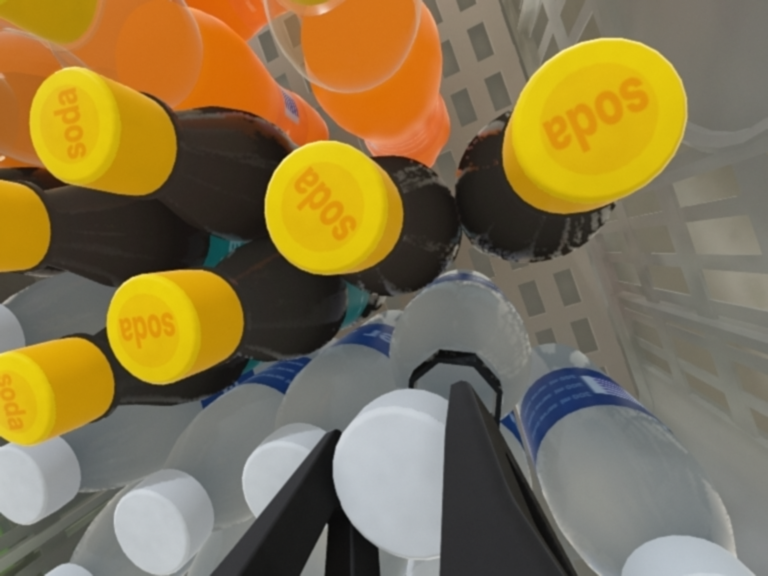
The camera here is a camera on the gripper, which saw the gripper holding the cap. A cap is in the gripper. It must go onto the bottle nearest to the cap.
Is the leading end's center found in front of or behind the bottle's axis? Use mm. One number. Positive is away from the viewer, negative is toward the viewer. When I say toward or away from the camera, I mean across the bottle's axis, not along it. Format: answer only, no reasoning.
7.0
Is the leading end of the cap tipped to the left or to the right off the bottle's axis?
right
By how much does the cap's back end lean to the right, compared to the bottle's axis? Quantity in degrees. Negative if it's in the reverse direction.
-6.4
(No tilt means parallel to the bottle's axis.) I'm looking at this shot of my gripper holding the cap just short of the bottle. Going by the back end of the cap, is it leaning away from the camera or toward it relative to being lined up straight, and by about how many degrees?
Toward the camera, 2.7°
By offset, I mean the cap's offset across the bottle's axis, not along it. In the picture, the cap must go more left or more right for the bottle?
More right
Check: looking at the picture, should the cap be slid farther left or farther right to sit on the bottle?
Farther right
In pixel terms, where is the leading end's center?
(416, 455)
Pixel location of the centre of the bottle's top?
(453, 404)
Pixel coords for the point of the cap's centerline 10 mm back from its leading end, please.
(403, 480)
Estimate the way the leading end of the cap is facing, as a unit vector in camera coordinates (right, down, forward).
[0.32, -0.04, 0.95]
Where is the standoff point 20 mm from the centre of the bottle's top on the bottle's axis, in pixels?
(449, 445)
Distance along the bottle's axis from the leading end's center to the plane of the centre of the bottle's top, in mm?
15.0 mm
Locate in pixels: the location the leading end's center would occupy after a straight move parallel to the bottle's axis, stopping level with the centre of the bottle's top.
(424, 423)
